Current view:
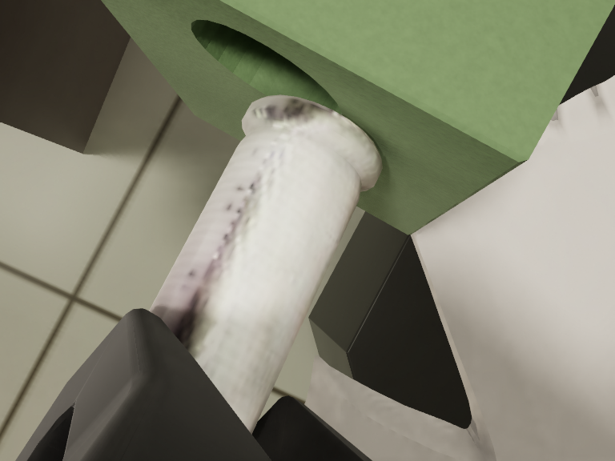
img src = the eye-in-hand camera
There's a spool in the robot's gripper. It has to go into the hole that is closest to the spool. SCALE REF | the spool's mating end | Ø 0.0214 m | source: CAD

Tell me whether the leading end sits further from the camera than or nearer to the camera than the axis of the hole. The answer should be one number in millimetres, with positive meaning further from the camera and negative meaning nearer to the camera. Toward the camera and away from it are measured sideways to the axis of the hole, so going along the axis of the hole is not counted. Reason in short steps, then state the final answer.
Leading end at [316, 137], hole at [266, 74]
Gap along the axis ≈ 2.5 mm
Pushed straight in, it lands at [325, 122]
Its miss has a component of 10.3 px further from the camera
Scale that way ≈ 1.64 px/mm
Offset = 10.3 / 1.64 = 6.3 mm
Answer: 6.3

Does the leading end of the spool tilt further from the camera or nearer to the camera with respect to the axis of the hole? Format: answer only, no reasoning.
further

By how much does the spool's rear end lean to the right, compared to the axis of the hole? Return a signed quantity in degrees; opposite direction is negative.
3
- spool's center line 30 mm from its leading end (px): [227, 322]
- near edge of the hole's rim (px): [273, 50]
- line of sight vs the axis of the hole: 76°
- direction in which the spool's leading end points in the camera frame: [0.40, -0.87, 0.28]
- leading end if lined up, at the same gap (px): [257, 90]
